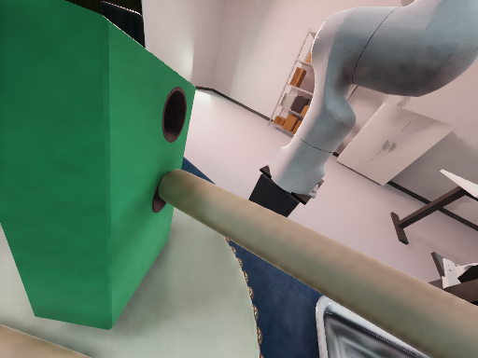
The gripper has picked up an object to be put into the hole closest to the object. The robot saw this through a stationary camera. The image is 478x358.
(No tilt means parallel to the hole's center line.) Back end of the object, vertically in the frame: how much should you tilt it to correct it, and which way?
10°, up
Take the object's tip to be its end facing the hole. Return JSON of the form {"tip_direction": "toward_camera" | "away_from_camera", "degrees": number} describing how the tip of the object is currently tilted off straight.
{"tip_direction": "away_from_camera", "degrees": 23}
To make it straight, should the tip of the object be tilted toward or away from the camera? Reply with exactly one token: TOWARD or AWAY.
TOWARD
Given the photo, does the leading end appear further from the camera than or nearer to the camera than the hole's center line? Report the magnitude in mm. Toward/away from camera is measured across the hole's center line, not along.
nearer, 5.4 mm
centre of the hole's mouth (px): (164, 191)
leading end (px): (170, 183)
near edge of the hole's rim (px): (157, 190)
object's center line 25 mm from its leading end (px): (213, 205)
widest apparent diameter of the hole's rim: 39 px
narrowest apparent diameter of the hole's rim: 14 px
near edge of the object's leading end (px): (159, 178)
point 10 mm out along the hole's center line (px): (184, 197)
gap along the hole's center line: 2.9 mm
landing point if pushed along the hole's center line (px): (164, 181)
